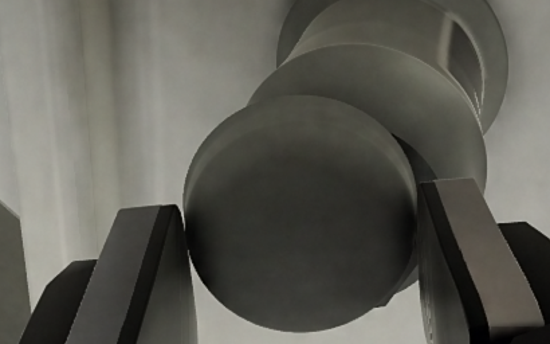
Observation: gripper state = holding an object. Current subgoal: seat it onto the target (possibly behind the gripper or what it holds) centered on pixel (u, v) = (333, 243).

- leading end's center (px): [300, 207]
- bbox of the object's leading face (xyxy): [183, 94, 417, 308]
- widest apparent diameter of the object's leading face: 234 px
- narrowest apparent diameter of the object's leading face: 212 px
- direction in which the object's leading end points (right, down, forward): [-0.03, -0.47, 0.88]
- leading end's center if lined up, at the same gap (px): [326, 267]
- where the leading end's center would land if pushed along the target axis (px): [309, 185]
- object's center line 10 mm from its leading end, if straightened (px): [284, 247]
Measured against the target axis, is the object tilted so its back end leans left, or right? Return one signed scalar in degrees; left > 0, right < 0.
-10
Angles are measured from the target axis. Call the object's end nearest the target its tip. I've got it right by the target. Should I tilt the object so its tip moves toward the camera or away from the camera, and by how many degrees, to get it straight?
Tip toward the camera, 7°
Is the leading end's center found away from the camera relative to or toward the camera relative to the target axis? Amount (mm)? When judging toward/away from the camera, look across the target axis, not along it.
toward, 7.2 mm
